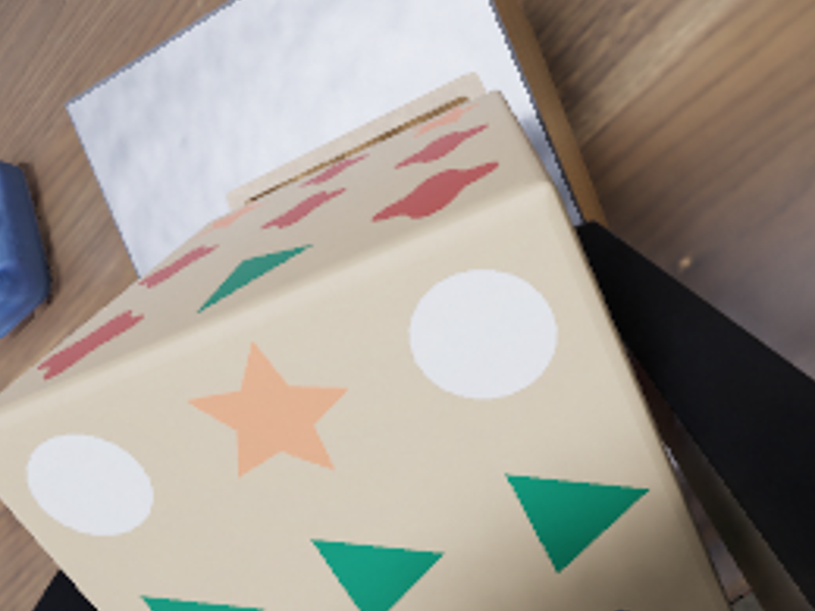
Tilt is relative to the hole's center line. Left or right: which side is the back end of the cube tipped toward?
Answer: Right
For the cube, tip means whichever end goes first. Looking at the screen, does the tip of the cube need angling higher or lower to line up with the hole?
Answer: Lower
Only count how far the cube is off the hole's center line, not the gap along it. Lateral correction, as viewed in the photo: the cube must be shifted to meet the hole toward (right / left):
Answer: Left
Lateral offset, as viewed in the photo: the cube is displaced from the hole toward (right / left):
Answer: Right
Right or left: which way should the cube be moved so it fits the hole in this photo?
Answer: left
